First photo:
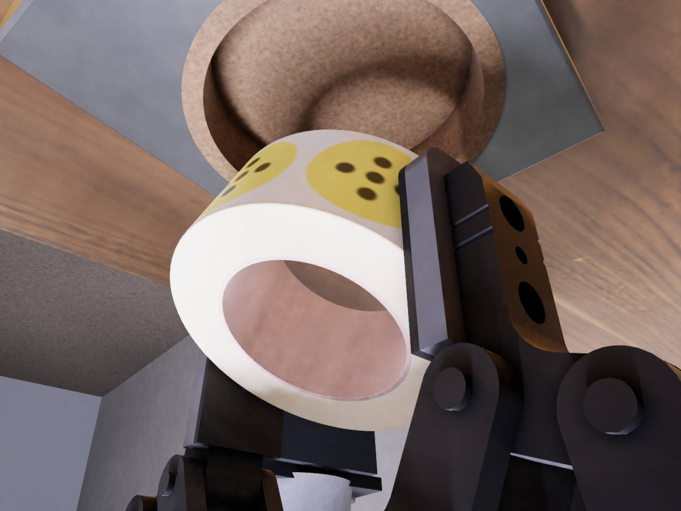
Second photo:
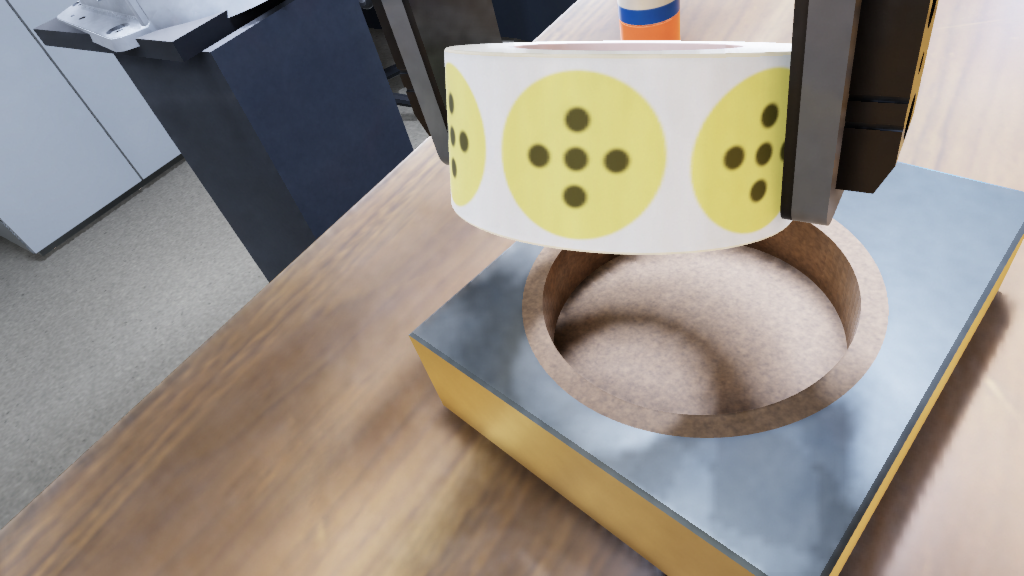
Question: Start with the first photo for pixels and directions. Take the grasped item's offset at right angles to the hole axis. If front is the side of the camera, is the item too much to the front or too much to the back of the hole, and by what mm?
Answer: Too much to the back, 15 mm.

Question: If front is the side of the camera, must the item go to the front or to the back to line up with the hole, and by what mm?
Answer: To the front, 15 mm.

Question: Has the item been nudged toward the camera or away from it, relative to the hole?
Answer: Away from it

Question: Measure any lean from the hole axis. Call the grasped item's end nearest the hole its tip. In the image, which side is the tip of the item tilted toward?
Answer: Right

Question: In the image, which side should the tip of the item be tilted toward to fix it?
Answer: Left

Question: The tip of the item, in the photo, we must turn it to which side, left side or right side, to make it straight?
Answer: left

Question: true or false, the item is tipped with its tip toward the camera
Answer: false
